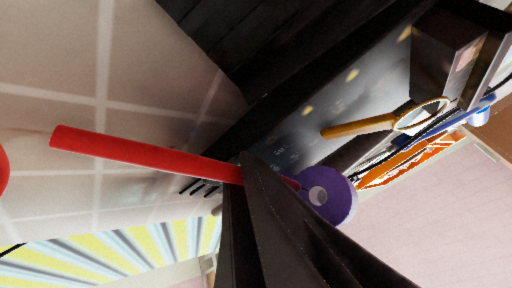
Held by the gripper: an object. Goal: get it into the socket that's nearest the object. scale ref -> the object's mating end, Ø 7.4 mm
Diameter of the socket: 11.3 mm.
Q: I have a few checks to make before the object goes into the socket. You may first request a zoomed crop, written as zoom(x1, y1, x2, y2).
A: zoom(260, 140, 360, 240)
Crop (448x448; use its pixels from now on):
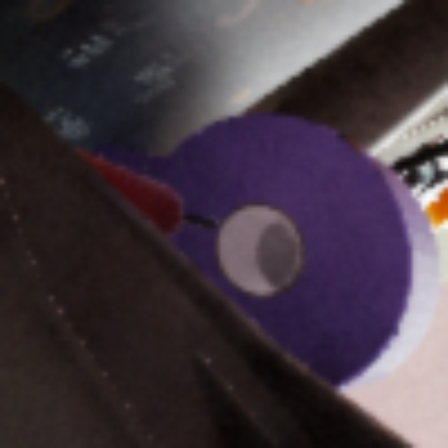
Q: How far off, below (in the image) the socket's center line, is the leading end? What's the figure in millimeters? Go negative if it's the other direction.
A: -2.0
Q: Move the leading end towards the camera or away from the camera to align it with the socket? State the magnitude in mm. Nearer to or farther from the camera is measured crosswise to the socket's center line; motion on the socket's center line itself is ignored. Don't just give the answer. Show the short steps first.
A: Leading end at (217,225), socket at (258,249)
Gap along the axis ≈ 1.9 mm
Pushed straight in, it lands at (222,226)
Its miss has a component of 39.0 px away from the camera
Scale that way ≈ 7.27 px/mm
Offset = 39.0 / 7.27 = 5.4 mm
Answer: 5.4 mm towards
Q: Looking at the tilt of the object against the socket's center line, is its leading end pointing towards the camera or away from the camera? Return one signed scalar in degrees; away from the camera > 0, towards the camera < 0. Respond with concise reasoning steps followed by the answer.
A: If it were straight, the object would be seen about 22° from end-on
It's seen about 31° from end-on
Its back end leans 31 - 22 = 9° away from the camera, so its leading end points towards the camera
Answer: -9
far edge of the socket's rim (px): (218,240)
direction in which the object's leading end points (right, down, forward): [0.71, 0.27, 0.65]
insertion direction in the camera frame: [0.59, 0.27, 0.76]
